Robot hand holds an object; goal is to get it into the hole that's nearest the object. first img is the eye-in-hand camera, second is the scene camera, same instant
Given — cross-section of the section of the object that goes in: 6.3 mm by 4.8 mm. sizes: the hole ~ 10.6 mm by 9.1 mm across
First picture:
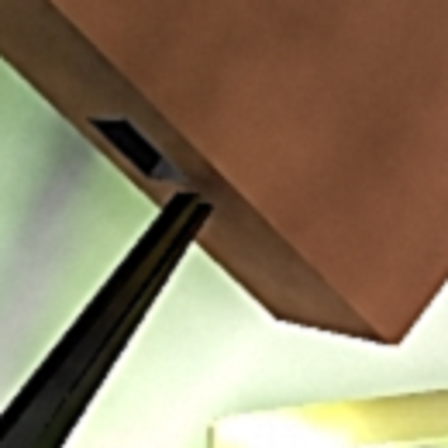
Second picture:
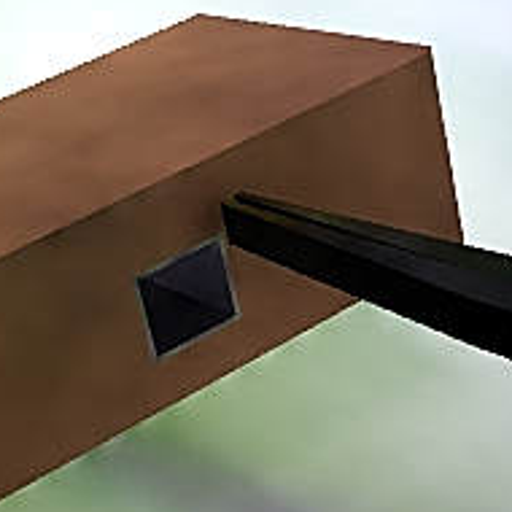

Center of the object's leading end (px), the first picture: (195, 199)
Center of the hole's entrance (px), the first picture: (137, 149)
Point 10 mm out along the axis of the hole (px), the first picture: (88, 219)
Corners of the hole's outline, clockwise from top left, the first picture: (90, 121), (126, 119), (185, 178), (147, 177)
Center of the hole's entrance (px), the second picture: (187, 298)
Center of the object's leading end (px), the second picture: (234, 217)
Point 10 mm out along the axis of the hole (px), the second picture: (246, 322)
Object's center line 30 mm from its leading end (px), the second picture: (446, 285)
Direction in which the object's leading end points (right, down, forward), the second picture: [-0.50, -0.20, 0.84]
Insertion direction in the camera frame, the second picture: [-0.49, -0.19, 0.85]
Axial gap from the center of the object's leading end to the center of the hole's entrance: 1.6 mm
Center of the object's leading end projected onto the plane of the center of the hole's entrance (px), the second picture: (225, 214)
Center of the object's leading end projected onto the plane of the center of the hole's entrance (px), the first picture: (203, 187)
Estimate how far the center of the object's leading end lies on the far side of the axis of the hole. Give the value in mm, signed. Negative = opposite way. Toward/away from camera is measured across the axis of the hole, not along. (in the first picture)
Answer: -3.2
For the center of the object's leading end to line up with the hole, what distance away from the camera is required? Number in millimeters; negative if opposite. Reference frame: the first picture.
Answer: +3.2
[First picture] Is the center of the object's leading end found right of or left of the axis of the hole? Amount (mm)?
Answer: Right, 9.0 mm
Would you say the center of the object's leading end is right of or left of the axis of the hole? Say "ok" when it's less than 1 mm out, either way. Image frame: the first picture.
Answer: Right
